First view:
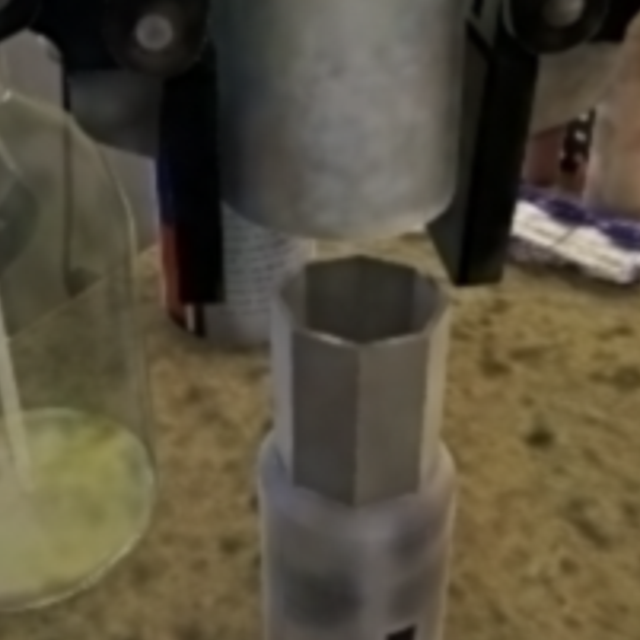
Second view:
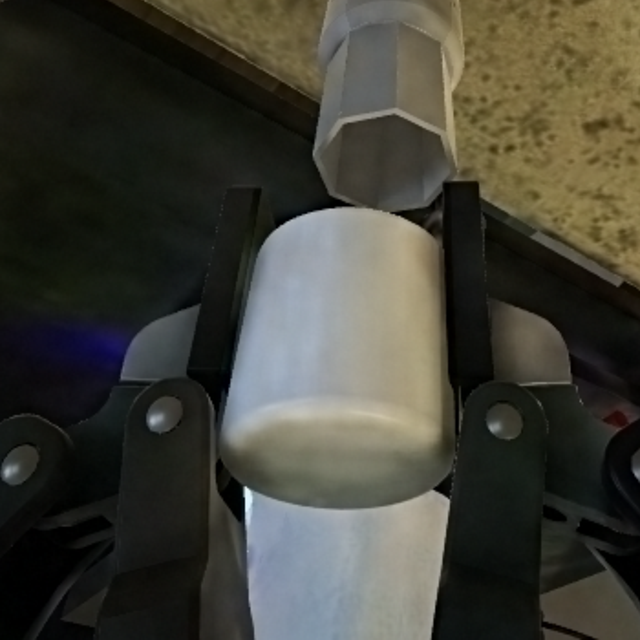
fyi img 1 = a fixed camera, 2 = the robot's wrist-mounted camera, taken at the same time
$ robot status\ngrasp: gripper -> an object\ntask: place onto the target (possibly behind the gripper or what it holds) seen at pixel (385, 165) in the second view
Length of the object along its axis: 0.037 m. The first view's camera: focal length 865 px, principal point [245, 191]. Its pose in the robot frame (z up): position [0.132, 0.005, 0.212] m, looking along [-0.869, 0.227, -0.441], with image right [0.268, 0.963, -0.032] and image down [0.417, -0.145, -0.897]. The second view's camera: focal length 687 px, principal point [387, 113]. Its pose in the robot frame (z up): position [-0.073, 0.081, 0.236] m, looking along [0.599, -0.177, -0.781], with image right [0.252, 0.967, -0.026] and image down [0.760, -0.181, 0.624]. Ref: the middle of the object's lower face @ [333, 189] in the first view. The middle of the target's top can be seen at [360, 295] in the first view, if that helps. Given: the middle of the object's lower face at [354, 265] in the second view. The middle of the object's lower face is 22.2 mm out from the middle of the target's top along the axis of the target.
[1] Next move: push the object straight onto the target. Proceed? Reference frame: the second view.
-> No. Move the object 4.9 mm to the right and 5.0 mm toward the viewer. Then slide it straight on.
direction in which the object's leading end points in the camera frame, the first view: [0.02, 0.89, 0.45]
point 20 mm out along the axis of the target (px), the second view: [382, 239]
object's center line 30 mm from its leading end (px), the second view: [343, 424]
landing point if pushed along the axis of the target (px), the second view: [361, 181]
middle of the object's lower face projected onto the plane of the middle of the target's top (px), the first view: [331, 313]
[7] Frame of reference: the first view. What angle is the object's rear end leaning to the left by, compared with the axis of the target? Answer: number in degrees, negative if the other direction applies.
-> -0.8
